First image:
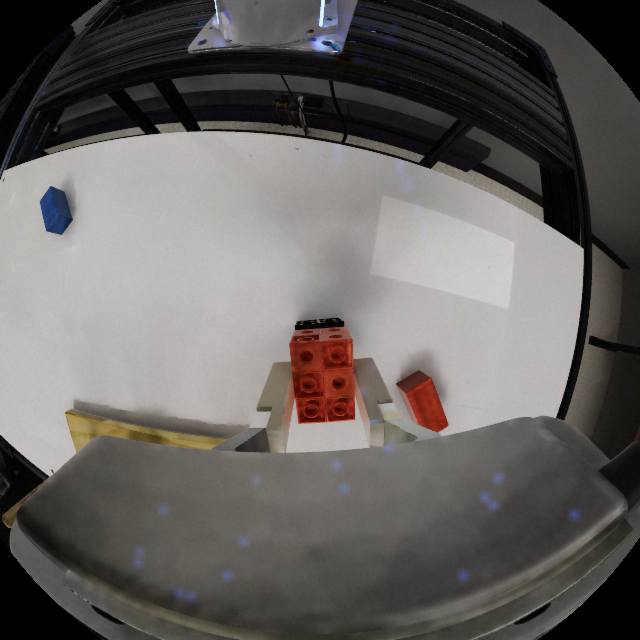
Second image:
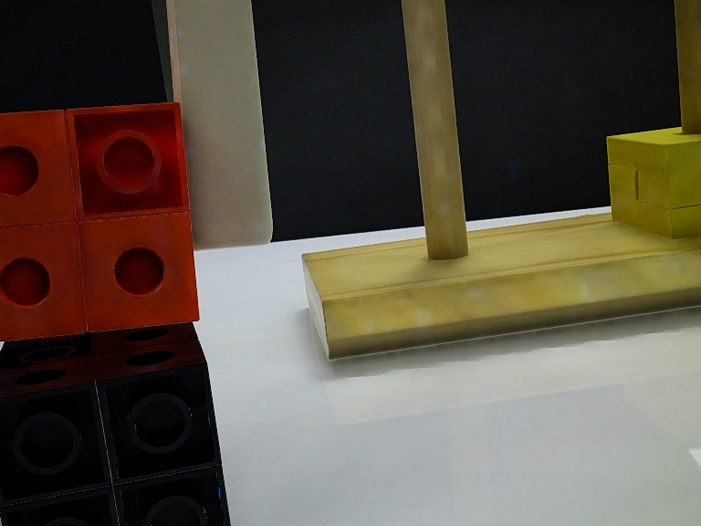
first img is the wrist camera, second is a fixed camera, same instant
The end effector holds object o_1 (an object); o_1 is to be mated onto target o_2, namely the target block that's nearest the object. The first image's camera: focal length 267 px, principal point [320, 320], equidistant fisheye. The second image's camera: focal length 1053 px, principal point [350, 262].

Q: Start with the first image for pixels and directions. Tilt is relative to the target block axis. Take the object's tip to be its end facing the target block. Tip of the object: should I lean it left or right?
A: Left.
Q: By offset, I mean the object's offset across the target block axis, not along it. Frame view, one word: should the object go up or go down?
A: up
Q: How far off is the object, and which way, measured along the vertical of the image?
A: 3.2 mm toward the bottom
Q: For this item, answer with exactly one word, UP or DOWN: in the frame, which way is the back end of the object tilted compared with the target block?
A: DOWN
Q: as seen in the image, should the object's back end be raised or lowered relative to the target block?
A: it should be raised.
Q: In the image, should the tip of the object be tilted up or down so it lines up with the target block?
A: down
